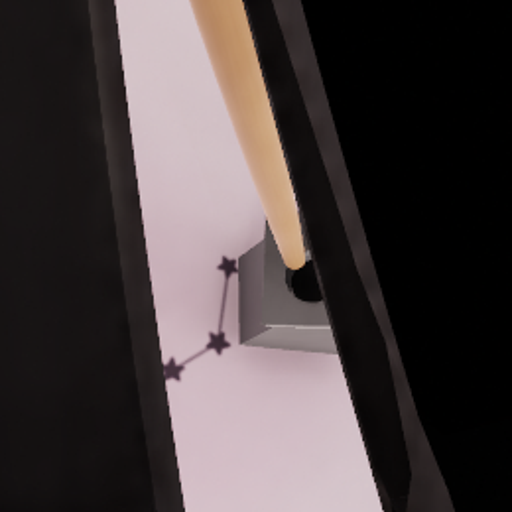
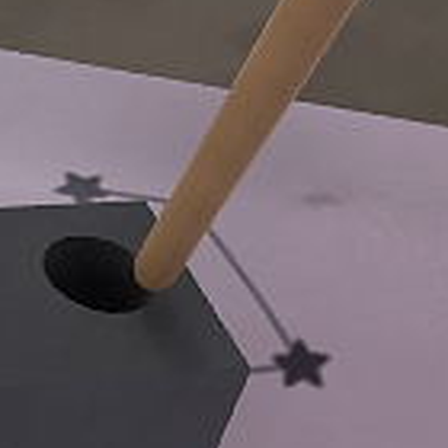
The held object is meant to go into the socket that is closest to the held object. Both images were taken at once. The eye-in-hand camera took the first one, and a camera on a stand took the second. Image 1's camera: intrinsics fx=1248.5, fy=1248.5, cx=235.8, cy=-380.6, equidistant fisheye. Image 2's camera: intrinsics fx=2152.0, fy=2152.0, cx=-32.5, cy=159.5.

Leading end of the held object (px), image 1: [295, 260]
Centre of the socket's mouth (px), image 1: [312, 276]
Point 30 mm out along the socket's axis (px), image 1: [307, 267]
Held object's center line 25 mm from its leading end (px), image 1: [285, 228]
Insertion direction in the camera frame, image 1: [0.09, 0.54, 0.83]
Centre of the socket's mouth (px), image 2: [98, 273]
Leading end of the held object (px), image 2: [149, 278]
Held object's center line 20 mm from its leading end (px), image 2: [242, 126]
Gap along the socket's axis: 1.8 mm
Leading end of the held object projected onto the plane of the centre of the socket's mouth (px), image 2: [144, 293]
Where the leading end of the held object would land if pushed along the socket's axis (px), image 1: [295, 261]
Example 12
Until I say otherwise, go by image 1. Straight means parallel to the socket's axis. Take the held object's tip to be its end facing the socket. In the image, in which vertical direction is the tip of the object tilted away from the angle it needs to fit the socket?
Down
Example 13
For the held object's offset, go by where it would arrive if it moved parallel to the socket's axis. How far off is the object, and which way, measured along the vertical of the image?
3.0 mm toward the top
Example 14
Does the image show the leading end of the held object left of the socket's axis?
Yes
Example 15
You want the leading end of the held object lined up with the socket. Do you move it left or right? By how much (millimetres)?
3.2 mm right
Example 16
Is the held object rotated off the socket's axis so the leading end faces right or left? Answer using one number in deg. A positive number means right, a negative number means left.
1.3
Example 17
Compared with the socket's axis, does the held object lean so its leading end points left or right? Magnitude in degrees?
1.3° right
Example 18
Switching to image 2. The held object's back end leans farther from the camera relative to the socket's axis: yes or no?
No
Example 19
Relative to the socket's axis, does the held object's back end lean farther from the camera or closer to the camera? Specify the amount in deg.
6.7° closer
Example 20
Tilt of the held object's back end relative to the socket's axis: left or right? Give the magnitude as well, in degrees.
7.2° right
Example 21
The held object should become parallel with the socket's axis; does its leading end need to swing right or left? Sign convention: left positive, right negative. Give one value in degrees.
-7.2
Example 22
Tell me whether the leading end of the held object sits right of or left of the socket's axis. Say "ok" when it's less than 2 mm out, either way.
Right
